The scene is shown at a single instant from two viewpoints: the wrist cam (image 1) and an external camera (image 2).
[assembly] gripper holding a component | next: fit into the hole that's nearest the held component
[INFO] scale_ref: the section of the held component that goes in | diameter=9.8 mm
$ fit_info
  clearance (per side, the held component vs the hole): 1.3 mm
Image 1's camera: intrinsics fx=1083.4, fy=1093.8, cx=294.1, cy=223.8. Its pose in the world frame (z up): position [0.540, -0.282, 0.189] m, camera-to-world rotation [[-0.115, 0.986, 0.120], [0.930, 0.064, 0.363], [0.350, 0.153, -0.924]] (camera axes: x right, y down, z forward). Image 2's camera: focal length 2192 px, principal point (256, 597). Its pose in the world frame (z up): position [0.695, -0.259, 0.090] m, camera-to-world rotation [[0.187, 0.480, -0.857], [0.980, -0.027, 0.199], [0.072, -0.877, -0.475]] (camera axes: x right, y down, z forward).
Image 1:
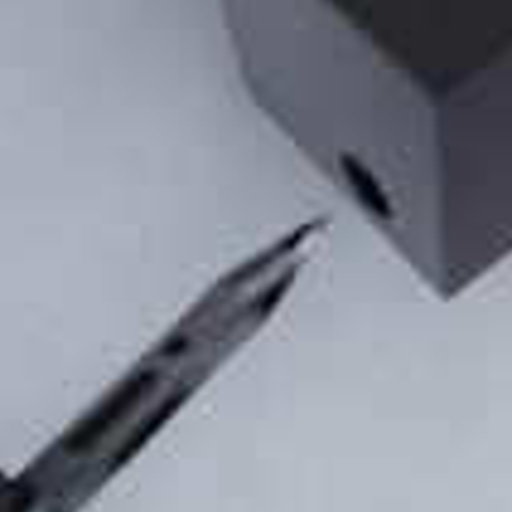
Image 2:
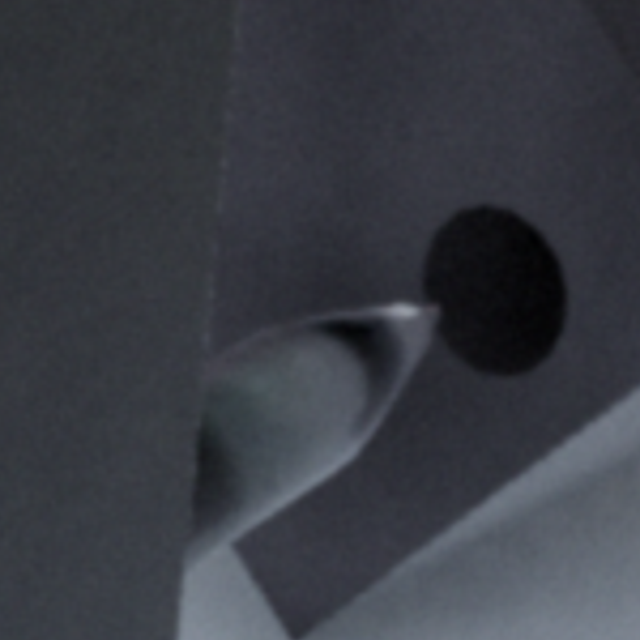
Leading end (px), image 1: (329, 213)
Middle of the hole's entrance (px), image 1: (365, 185)
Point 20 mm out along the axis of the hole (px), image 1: (262, 259)
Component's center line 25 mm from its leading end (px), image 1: (213, 328)
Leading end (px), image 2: (435, 312)
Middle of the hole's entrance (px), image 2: (493, 292)
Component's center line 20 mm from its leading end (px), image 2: (290, 405)
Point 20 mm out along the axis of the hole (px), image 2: (317, 360)
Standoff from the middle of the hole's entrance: 7 mm
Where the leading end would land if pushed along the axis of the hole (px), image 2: (496, 289)
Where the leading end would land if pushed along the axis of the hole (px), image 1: (367, 187)
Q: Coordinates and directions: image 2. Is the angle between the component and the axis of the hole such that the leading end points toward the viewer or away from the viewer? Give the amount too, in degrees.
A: 8 degrees away
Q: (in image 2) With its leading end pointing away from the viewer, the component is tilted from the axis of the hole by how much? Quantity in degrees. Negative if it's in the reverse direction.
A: 8
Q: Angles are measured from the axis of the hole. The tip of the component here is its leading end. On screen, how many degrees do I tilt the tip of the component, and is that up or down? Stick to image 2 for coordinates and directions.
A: 6°, down
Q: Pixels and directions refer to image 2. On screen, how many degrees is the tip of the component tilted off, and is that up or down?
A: 6°, up
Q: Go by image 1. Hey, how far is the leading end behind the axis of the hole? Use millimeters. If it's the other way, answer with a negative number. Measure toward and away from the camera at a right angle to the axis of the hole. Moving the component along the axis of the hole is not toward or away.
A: 0
